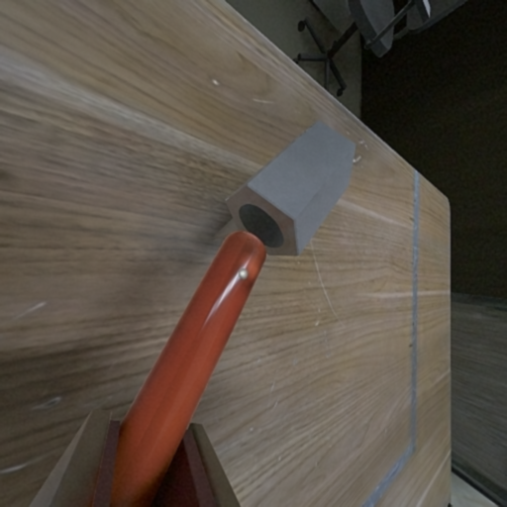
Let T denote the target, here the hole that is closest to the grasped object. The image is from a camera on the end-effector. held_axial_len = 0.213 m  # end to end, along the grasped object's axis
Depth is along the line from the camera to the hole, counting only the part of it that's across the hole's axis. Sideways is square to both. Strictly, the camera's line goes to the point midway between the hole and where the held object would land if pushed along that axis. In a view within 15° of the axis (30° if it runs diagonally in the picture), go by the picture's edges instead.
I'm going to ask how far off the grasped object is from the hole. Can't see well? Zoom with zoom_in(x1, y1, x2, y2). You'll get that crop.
zoom_in(110, 140, 360, 390)
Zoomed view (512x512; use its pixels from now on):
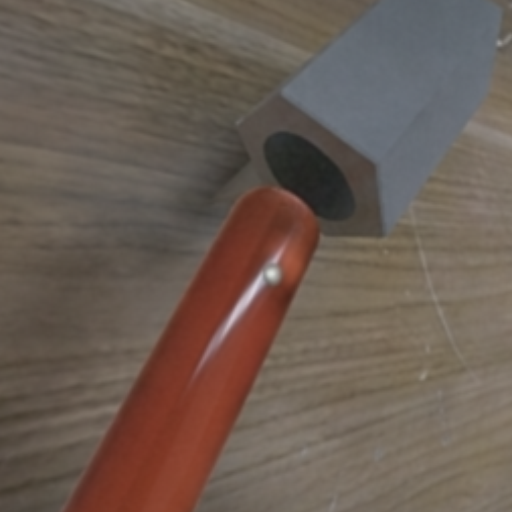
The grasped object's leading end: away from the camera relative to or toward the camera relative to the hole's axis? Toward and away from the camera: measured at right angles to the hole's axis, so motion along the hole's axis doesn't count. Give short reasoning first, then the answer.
Leading end at (290, 198), hole at (307, 180)
Gap along the axis ≈ 6.2 mm
Pushed straight in, it lands at (312, 174)
Its miss has a component of 7.2 px toward the camera
Scale that way ≈ 2.91 px/mm
Offset = 7.2 / 2.91 = 2.5 mm
=> Toward
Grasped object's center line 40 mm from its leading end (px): (156, 461)
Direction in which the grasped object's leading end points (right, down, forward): [0.40, -0.83, 0.38]
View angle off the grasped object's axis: 63 deg
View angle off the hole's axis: 60 deg
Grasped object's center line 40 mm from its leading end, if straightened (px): (91, 417)
